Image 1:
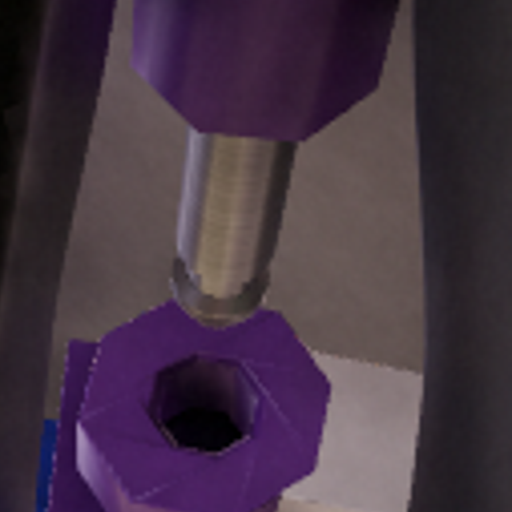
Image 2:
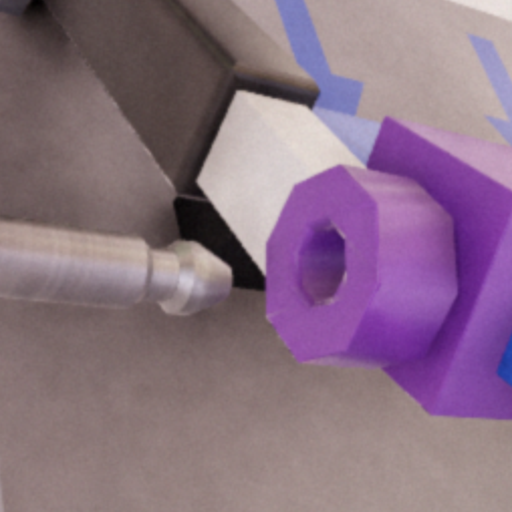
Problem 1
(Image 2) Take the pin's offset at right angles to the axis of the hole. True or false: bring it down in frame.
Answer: False
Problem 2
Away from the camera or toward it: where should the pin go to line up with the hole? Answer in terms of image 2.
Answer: Toward it
